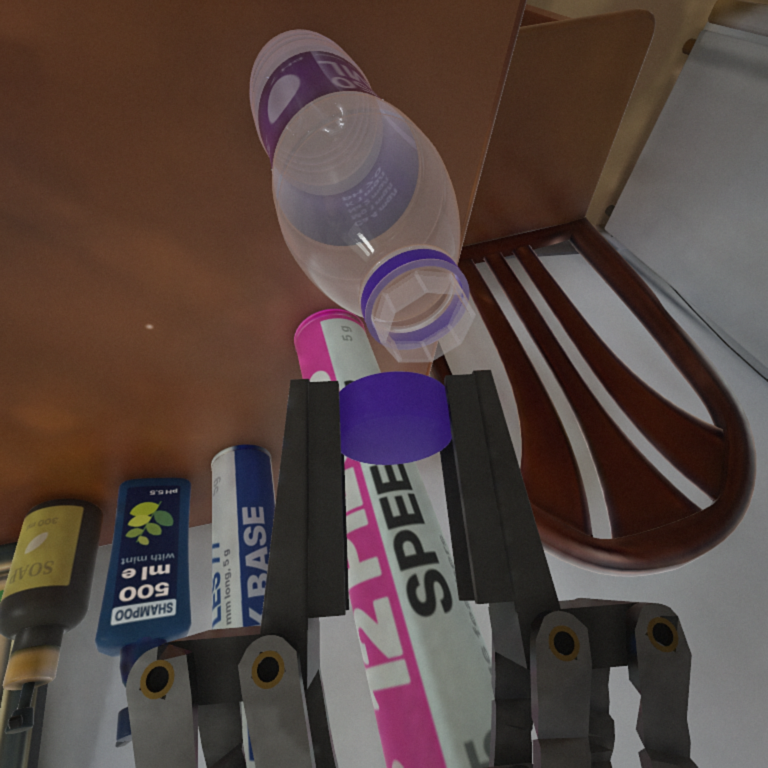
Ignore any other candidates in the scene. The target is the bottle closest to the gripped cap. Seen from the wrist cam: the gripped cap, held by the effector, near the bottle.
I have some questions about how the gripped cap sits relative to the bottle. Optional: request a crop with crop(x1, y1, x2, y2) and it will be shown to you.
crop(270, 210, 530, 470)
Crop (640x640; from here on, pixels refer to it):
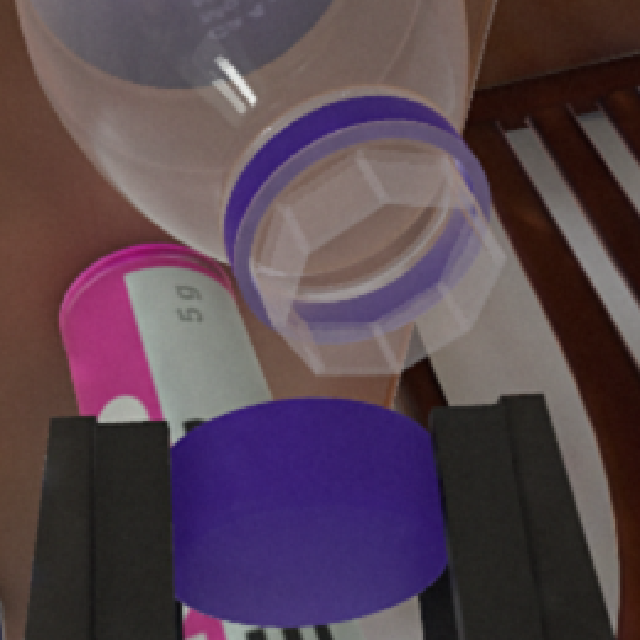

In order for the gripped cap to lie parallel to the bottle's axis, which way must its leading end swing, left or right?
left

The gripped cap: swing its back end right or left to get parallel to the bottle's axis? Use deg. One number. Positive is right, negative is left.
14

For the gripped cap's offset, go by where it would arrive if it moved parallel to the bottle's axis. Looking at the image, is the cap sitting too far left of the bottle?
Yes

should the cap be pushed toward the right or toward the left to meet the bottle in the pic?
toward the right

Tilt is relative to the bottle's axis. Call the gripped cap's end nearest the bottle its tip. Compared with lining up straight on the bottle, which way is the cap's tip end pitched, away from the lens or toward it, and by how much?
Toward the lens, 4°

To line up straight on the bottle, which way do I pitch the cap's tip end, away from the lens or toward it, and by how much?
Away from the lens, 4°

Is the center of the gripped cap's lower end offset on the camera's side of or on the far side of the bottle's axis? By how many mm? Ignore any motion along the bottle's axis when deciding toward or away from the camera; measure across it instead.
far side, 10.9 mm

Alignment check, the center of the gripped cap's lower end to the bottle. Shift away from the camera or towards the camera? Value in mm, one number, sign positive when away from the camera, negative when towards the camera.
-10.9
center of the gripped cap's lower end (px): [298, 478]
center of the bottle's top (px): [391, 291]
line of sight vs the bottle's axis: 46 deg
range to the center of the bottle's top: 11.9 cm
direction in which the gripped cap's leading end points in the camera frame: [-0.07, -0.83, 0.55]
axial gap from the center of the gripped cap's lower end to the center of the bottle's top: 10.3 mm
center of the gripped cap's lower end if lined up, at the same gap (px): [424, 354]
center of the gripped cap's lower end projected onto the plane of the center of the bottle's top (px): [274, 415]
